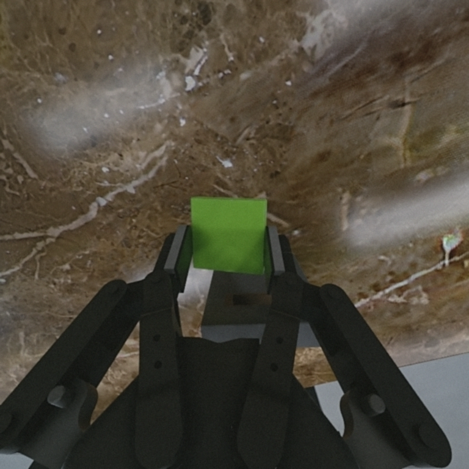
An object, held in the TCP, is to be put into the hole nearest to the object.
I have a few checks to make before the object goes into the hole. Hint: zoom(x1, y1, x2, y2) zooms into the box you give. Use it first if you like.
zoom(130, 190, 360, 420)
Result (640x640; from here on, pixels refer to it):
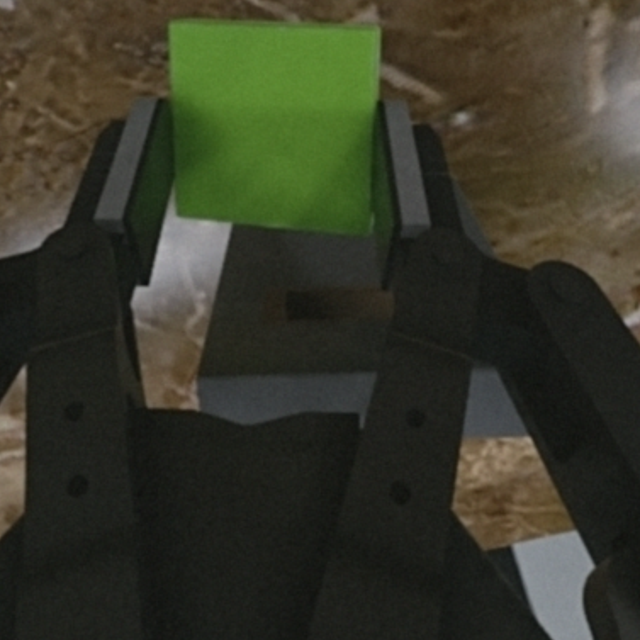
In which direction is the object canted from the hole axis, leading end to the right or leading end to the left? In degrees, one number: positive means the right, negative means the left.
-4
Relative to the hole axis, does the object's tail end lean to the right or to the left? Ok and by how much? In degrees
4° right
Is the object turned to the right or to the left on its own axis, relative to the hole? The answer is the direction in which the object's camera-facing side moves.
left
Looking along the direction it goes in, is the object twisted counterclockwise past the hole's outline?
No.
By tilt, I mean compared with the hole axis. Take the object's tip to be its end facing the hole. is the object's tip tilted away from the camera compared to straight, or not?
no
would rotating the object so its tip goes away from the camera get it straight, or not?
yes
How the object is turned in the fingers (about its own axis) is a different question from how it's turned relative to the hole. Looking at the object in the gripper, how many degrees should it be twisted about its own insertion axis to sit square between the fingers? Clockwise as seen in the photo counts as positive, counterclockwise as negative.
-11°
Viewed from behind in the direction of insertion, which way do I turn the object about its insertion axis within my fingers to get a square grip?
Anticlockwise
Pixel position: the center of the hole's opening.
x=381, y=301
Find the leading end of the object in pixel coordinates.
x=273, y=220
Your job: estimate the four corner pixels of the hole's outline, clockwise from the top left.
x=285, y=291, x=474, y=284, x=487, y=313, x=283, y=320
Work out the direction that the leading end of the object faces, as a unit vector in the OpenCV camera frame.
[-0.01, 0.97, 0.24]
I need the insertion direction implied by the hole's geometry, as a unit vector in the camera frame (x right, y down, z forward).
[0.06, 0.94, 0.34]
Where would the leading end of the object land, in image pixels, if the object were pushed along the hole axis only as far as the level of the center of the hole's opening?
x=280, y=304
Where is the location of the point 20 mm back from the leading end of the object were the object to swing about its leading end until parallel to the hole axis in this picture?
x=267, y=145
